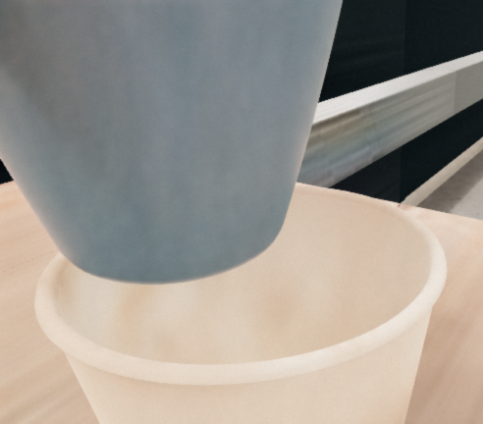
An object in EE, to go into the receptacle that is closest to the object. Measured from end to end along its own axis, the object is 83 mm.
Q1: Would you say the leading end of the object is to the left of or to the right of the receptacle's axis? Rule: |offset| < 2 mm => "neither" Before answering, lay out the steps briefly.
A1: Leading end at (177, 226), receptacle at (254, 247)
Gap along the axis ≈ 4.4 mm
Pushed straight in, it lands at (180, 243)
Its miss has a component of 73.1 px to the left
Scale that way ≈ 4.41 px/mm
Offset = 73.1 / 4.41 = 16.6 mm
Final answer: left

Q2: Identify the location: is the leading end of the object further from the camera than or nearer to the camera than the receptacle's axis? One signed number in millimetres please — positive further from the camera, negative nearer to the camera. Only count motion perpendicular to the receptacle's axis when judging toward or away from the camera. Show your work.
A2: Leading end at (177, 226), receptacle at (254, 247)
Gap along the axis ≈ 4.4 mm
Pushed straight in, it lands at (180, 243)
Its miss has a component of 13.0 px further from the camera
Scale that way ≈ 1.82 px/mm
Offset = 13.0 / 1.82 = 7.1 mm
Final answer: 7.1

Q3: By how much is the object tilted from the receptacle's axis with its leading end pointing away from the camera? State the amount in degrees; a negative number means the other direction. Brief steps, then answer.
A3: If it were straight, the object would be seen about 67° from end-on
It's seen about 60° from end-on
Its upper end leans 67 - 60 = 7° nearer to the camera, so its leading end points further from the camera
Final answer: 7
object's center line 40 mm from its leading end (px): (157, 53)
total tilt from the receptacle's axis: 7°
